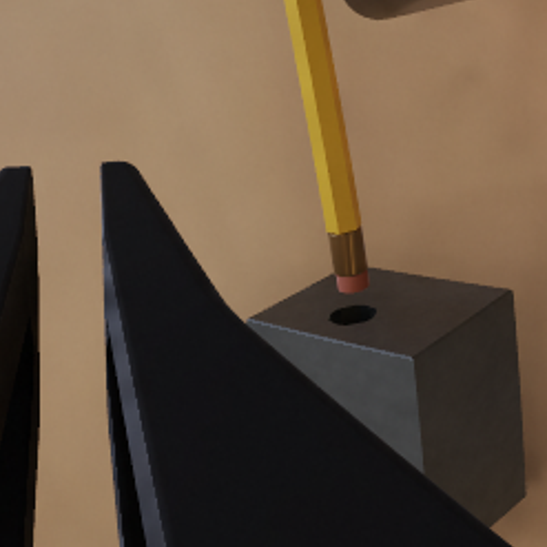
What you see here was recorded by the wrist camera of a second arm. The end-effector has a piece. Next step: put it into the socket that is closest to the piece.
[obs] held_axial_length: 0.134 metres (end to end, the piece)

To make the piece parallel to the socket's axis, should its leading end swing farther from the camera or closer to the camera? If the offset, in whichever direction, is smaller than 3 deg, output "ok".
ok
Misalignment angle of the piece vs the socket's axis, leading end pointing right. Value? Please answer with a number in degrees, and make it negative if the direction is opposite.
2
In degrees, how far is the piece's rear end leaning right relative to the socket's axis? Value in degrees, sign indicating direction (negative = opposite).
-2
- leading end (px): (354, 287)
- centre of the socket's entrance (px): (352, 314)
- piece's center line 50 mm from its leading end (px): (315, 65)
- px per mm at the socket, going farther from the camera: 1.8
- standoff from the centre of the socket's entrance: 7.1 mm
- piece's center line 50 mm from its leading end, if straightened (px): (323, 64)
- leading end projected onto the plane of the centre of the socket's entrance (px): (357, 317)
